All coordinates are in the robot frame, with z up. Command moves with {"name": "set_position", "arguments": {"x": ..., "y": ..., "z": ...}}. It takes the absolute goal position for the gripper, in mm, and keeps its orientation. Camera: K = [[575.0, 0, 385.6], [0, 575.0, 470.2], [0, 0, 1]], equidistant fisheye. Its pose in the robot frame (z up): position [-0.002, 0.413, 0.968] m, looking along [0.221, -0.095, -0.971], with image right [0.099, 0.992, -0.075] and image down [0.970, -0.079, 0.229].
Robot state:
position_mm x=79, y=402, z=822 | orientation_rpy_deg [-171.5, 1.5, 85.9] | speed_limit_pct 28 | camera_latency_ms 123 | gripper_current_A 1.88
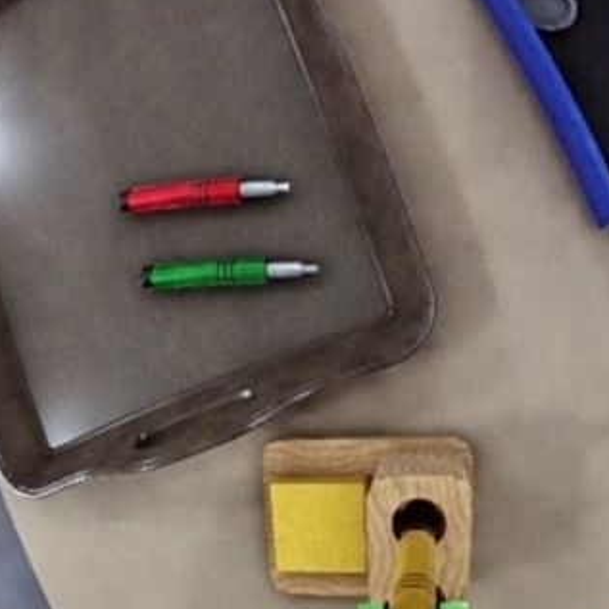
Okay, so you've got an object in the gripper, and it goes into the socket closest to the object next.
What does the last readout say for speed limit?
28%
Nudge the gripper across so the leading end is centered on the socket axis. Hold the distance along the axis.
{"name": "set_position", "arguments": {"x": 83, "y": 402, "z": 822}}
